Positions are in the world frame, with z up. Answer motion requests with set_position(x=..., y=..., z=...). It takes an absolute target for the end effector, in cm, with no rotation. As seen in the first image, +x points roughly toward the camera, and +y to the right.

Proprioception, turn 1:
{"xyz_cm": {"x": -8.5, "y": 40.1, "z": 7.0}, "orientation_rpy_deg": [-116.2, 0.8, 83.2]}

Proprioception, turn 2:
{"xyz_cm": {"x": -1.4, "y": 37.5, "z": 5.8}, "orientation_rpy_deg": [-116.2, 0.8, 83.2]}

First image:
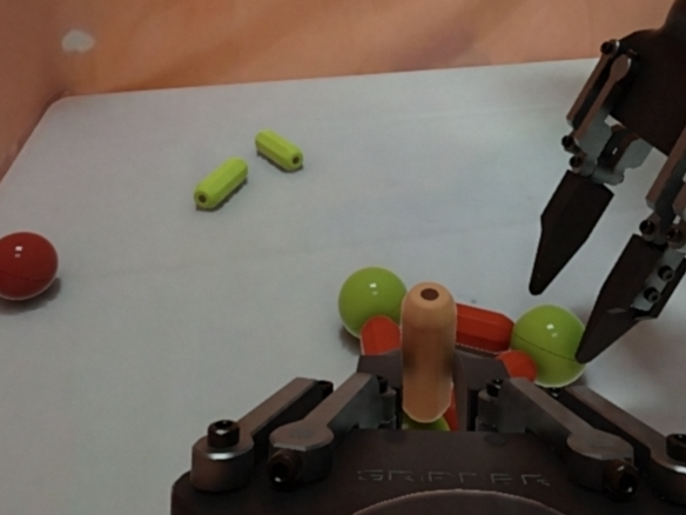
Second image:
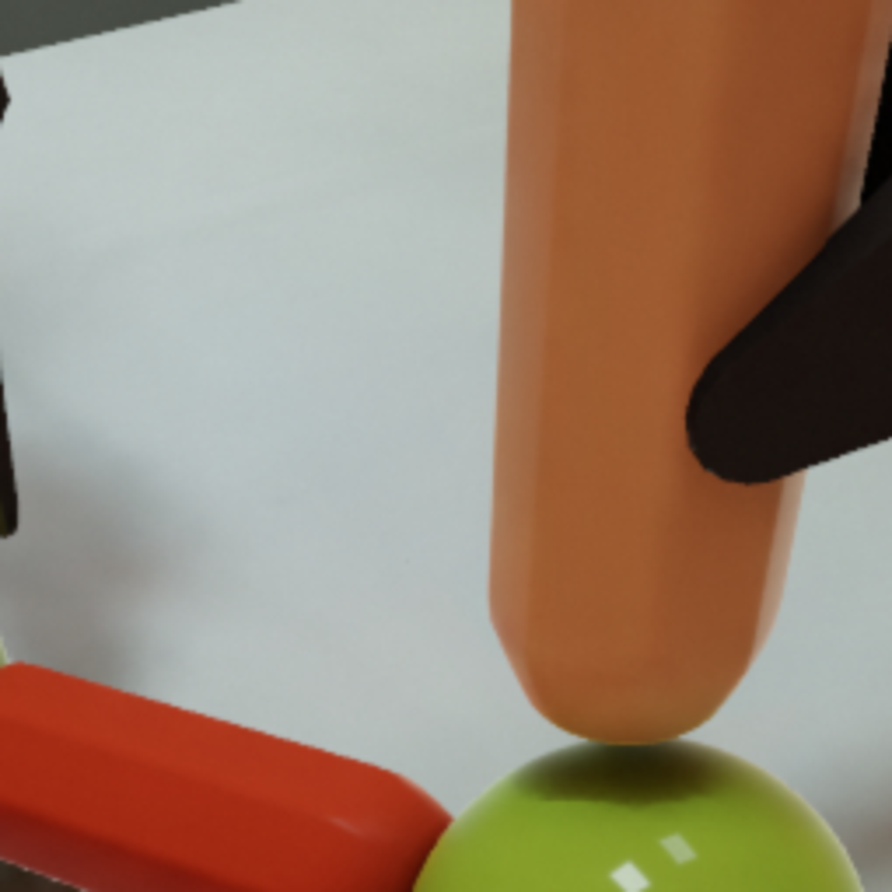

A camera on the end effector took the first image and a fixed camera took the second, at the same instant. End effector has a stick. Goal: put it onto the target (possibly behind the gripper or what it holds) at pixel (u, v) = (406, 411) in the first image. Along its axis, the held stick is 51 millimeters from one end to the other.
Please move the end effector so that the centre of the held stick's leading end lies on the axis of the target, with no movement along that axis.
set_position(x=-1.5, y=36.9, z=5.8)
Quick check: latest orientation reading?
[-116.2, 0.8, 83.2]
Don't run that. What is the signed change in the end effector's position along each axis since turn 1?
{"x": 7.1, "y": -2.6, "z": -1.2}
